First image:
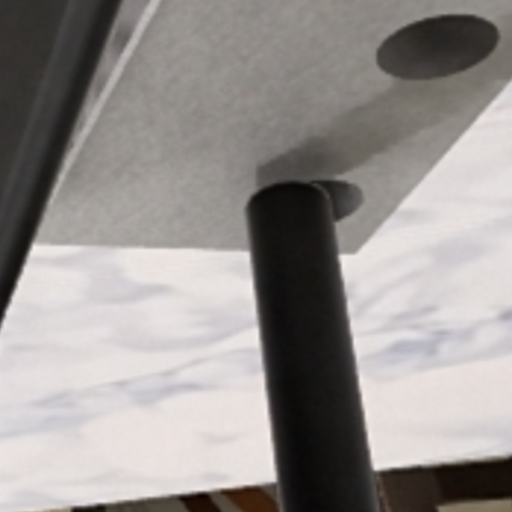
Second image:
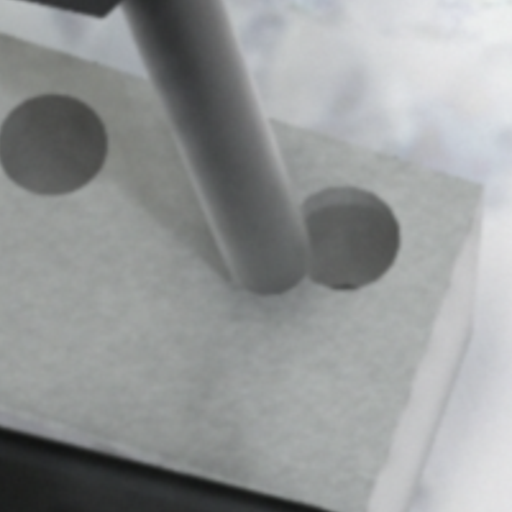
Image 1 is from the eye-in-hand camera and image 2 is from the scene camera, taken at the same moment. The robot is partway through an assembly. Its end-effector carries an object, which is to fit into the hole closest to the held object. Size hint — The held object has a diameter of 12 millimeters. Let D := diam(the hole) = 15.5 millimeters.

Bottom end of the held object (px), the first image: (286, 203)
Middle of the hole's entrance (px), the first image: (310, 205)
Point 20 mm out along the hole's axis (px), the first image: (335, 334)
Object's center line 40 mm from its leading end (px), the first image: (324, 475)
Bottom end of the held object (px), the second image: (269, 256)
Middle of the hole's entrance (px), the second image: (343, 237)
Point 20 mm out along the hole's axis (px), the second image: (345, 179)
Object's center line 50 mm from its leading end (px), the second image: (219, 126)
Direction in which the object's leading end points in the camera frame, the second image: [0.12, 0.33, 0.94]
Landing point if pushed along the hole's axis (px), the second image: (269, 267)
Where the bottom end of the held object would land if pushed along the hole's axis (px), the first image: (282, 176)
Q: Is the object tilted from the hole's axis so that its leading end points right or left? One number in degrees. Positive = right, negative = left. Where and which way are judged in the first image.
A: 2
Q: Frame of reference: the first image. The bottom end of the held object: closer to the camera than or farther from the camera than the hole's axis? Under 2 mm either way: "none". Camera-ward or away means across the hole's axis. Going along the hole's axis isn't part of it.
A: Closer
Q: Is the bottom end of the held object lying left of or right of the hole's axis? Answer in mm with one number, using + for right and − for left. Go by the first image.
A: -3.3
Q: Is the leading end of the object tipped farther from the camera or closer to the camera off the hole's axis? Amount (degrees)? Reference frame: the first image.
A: Farther, 7°
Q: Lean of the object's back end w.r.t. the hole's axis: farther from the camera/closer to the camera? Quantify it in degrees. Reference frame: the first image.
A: Closer, 7°
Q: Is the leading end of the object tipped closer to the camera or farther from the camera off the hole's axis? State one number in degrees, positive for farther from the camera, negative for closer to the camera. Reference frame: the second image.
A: 3
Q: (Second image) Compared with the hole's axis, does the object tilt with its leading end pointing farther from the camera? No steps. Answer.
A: Yes
